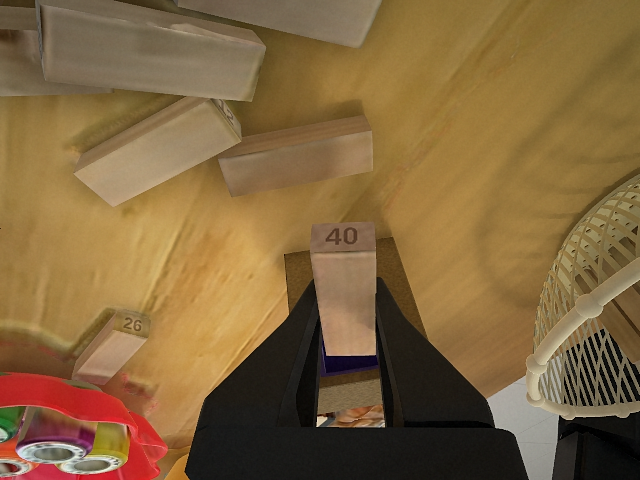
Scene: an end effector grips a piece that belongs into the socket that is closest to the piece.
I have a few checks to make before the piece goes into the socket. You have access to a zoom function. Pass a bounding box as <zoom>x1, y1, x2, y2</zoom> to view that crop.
<zoom>240, 200, 440, 400</zoom>
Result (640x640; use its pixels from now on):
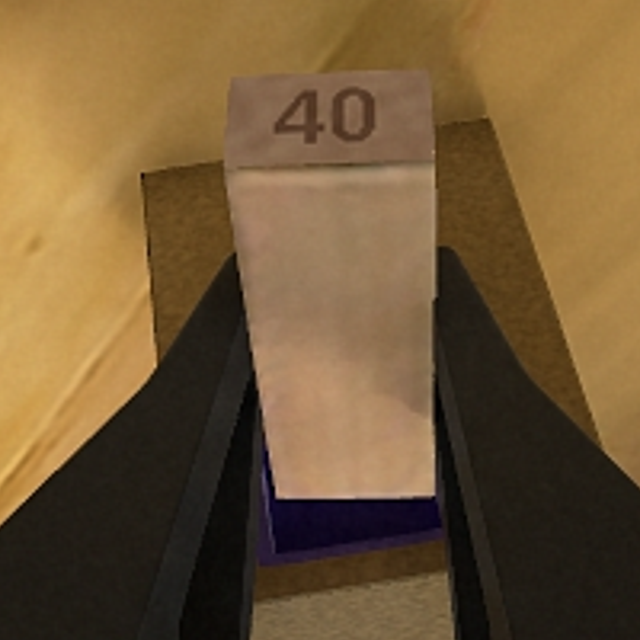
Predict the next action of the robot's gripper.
Roll the piece 9.3° counterclockwise, as seen from its tail end. Shift the piece 2 mm to the far side. Then slide it straight in.
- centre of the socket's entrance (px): (352, 484)
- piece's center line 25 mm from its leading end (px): (346, 349)
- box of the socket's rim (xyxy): [257, 417, 453, 556]
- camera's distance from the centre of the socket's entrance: 20.2 cm
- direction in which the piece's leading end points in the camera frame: [0.09, 0.70, 0.71]
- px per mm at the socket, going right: 6.9
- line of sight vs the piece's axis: 31.1°
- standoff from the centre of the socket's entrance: 12 mm
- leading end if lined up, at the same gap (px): (348, 443)
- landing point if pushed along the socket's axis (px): (358, 496)
